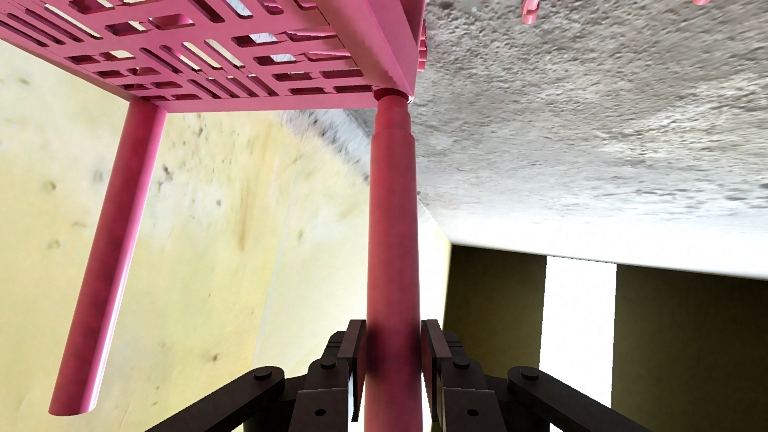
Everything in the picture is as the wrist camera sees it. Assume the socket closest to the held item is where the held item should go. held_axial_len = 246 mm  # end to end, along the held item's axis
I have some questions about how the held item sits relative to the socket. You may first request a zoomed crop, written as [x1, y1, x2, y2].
[300, 40, 470, 210]
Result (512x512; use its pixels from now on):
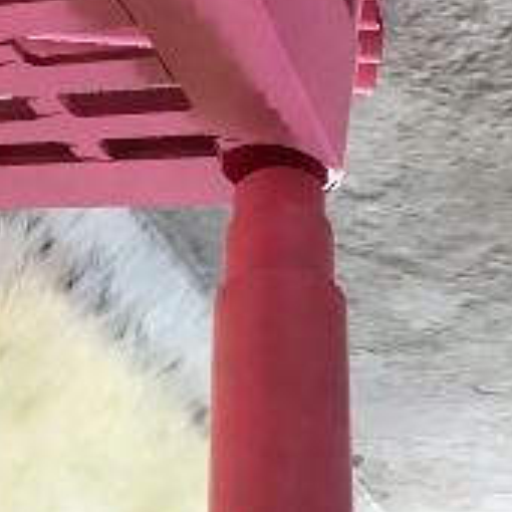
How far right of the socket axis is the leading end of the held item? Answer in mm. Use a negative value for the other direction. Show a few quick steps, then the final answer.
Leading end at [279, 198], socket at [274, 171]
Gap along the axis ≈ 5.5 mm
Pushed straight in, it lands at [283, 172]
Its miss has a component of 9.0 px right
Scale that way ≈ 5.18 px/mm
Offset = 9.0 / 5.18 = 1.7 mm
Final answer: 1.7
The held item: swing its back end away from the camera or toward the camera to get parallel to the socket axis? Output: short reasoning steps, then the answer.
If it were straight, the held item would be seen about 64° from end-on
It's seen about 50° from end-on
Its back end leans 64 - 50 = 14° toward the camera, so its leading end points away from the camera
Final answer: Away
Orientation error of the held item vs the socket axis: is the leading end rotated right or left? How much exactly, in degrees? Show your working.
Leading end at [279, 198]
50 mm back along its center line: [280, 430]
If it were straight, that would be at [243, 450]
The difference has a component of 32.9 px right
At about 5.55 px/mm, that's 32.9 / 5.55 = 5.9 mm
Its back end leans asin(5.9 / 50) = 7° that way, so its leading end points left
Final answer: Left, 7°
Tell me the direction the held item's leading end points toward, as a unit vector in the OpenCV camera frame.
[0.01, -0.93, 0.37]
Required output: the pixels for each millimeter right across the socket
5.2
